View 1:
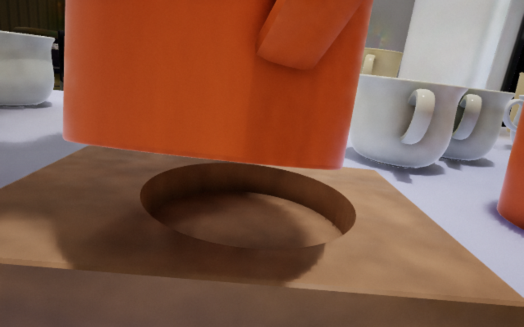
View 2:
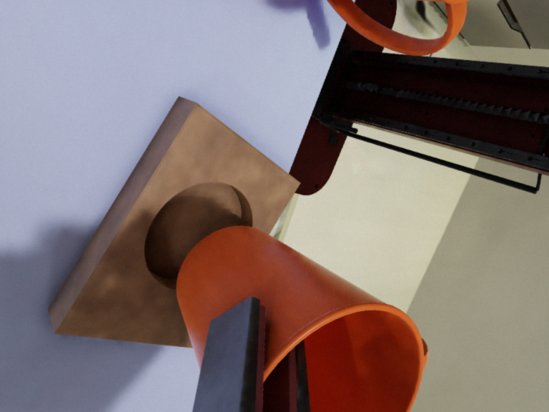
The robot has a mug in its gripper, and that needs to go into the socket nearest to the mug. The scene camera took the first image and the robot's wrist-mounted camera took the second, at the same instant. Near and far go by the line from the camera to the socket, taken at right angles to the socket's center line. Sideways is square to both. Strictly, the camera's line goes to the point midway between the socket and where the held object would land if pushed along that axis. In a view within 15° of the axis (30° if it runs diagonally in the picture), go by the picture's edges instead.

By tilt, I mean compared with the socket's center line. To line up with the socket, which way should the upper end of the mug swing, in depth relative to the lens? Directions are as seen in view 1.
Toward the lens
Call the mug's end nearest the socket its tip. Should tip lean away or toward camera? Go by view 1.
away
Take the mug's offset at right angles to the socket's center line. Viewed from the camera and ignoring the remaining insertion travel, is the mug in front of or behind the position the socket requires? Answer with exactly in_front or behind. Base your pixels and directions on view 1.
in_front
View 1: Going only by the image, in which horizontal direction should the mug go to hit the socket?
Rightward
